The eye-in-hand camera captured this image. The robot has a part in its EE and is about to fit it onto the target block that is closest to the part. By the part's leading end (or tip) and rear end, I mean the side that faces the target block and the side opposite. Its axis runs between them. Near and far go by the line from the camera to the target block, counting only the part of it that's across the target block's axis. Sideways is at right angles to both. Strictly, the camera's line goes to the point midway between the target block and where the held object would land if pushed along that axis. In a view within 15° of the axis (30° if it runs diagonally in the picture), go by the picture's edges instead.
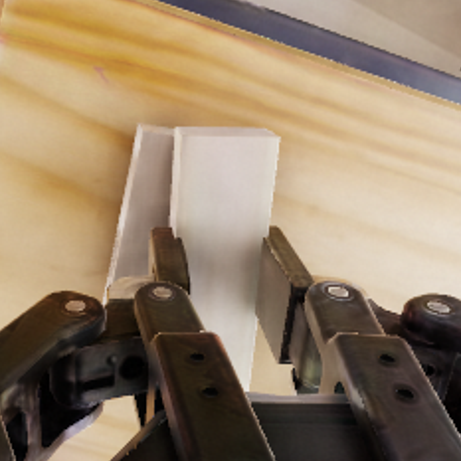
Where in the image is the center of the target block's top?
(157, 264)

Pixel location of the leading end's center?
(209, 256)

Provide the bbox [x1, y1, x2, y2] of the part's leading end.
[160, 126, 265, 368]

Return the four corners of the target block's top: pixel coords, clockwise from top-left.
(142, 128), (231, 144), (171, 379), (93, 368)

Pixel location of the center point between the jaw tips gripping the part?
(211, 256)

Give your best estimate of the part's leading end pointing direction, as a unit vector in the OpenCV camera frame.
[0.01, -0.36, 0.93]

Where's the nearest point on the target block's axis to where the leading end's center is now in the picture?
(158, 265)

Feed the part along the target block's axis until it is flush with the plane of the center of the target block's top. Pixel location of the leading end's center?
(208, 255)

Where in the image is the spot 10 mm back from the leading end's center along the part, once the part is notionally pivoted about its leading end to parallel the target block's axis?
(216, 269)

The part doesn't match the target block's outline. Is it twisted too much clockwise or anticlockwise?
anticlockwise

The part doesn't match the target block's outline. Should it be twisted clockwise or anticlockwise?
clockwise

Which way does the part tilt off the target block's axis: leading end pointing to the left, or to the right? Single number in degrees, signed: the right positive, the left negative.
+2
